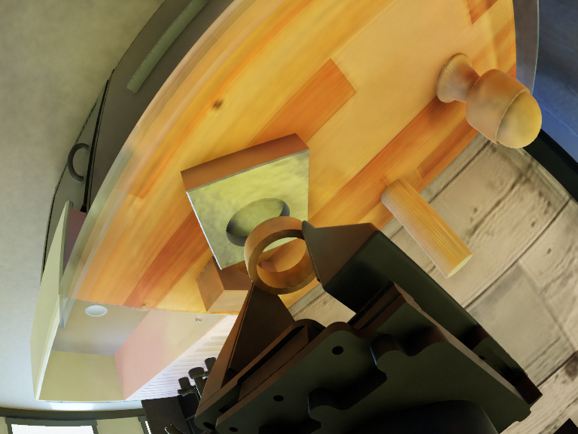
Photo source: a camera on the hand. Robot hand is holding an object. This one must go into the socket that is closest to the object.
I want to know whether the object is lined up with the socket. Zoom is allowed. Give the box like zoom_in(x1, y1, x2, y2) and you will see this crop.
zoom_in(140, 130, 310, 300)
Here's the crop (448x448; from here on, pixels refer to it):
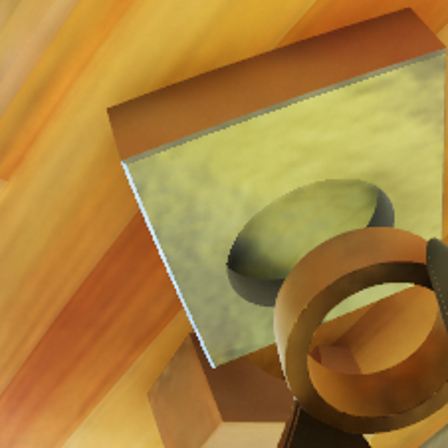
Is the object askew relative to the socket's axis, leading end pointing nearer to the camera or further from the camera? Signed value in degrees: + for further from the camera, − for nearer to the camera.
25
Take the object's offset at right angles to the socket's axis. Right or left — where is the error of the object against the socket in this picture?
Right
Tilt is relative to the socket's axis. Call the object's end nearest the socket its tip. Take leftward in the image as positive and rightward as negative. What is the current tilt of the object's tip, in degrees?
-2°
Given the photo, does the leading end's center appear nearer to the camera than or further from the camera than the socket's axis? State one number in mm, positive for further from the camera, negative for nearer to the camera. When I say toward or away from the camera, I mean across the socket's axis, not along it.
-0.4
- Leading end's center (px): (368, 313)
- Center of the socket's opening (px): (313, 247)
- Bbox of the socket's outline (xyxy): [226, 178, 394, 307]
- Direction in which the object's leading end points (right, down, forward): [-0.27, -0.41, 0.87]
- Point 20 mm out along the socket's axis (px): (348, 315)
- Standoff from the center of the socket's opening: 22.2 mm
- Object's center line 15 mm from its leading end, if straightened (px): (399, 370)
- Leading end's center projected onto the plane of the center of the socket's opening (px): (327, 238)
